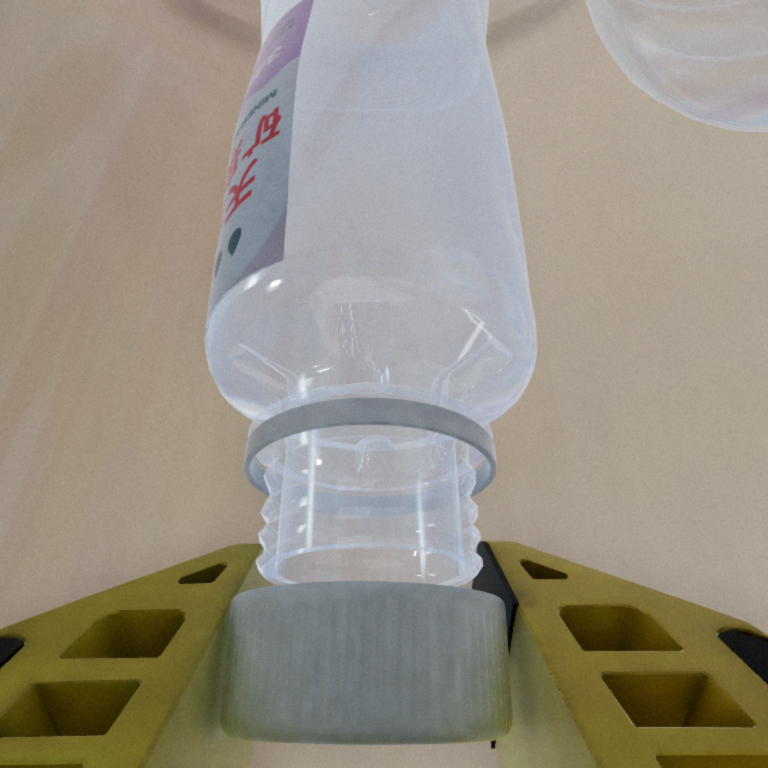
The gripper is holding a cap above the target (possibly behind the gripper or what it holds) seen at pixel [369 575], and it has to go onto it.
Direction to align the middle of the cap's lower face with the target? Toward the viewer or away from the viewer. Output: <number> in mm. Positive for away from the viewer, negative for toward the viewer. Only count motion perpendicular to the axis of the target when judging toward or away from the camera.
-3.6
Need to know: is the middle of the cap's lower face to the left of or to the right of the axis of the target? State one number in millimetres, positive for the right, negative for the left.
-0.1
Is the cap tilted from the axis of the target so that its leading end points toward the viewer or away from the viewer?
Toward
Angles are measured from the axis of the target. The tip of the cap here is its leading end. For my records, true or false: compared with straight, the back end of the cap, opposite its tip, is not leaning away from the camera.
False
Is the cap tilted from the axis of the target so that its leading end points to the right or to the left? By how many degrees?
1° right
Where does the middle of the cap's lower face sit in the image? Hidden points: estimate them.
(368, 604)
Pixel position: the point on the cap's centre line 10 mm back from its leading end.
(367, 691)
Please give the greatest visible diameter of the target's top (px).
228
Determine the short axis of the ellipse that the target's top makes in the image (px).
52
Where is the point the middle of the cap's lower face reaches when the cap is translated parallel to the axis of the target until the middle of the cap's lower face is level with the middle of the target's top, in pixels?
(368, 581)
